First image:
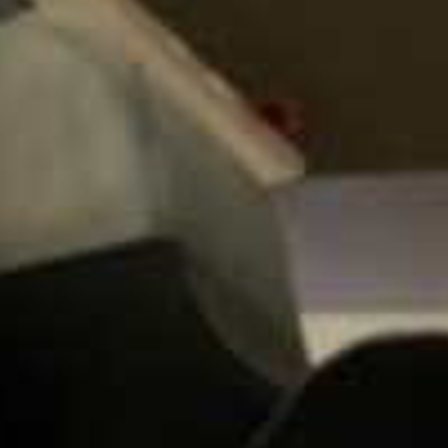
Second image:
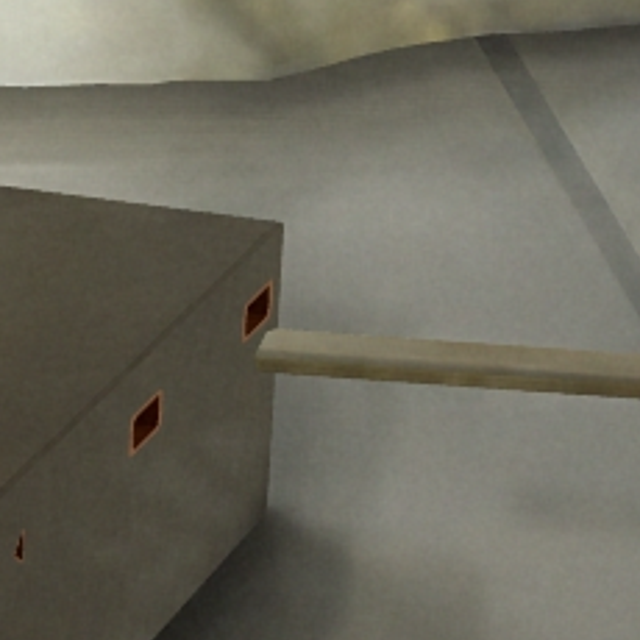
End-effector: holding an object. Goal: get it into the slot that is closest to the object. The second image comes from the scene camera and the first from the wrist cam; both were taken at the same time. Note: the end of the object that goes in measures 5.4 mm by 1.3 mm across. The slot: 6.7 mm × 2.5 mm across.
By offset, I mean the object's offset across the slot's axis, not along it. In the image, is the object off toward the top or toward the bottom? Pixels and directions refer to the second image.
Top
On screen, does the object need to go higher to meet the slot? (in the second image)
No
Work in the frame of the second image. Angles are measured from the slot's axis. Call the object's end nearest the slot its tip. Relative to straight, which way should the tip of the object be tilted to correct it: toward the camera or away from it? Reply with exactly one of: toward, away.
away
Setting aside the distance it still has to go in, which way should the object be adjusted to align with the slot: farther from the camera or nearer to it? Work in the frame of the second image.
Farther
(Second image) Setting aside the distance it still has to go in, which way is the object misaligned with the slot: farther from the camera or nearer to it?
Nearer
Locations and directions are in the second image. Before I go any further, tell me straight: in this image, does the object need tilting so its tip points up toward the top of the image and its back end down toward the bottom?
Yes
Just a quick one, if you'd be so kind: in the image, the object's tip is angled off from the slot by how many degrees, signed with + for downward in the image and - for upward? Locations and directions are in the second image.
+4°
